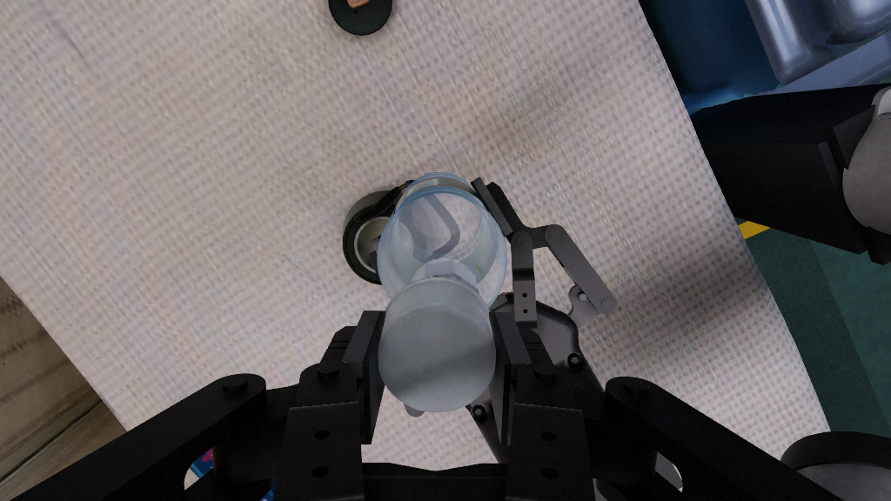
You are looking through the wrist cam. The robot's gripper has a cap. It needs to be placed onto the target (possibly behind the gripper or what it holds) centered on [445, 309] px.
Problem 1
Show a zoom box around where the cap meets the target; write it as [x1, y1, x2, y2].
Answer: [310, 240, 530, 460]
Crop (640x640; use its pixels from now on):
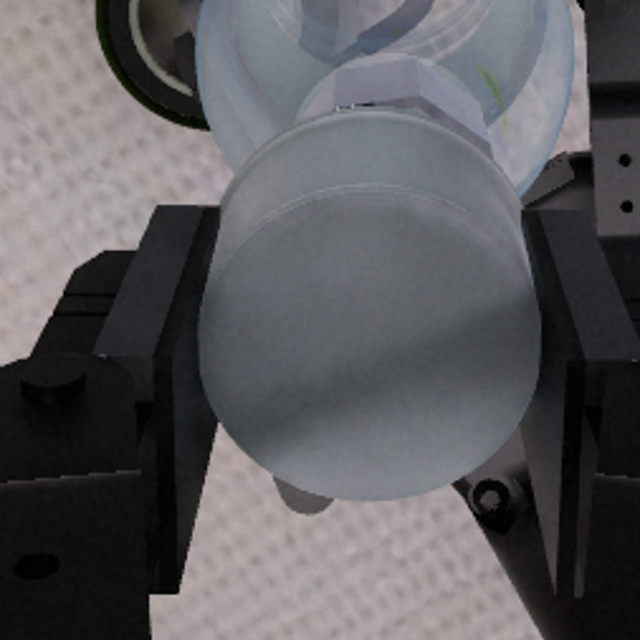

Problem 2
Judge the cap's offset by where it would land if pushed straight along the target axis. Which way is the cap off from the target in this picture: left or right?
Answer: left

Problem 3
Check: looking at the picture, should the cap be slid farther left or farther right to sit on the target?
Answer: Farther right

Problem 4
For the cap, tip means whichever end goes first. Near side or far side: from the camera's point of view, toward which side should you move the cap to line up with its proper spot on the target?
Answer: Far side

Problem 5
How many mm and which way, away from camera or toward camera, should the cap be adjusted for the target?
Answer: 1.7 mm away from the camera.
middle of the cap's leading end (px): [370, 259]
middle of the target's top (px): [393, 201]
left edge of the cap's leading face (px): [209, 262]
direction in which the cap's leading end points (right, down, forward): [-0.01, -0.25, 0.97]
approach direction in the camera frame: [-0.02, -0.24, 0.97]
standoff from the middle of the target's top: 21.5 mm
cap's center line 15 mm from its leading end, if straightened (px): [370, 319]
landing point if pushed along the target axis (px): [370, 189]
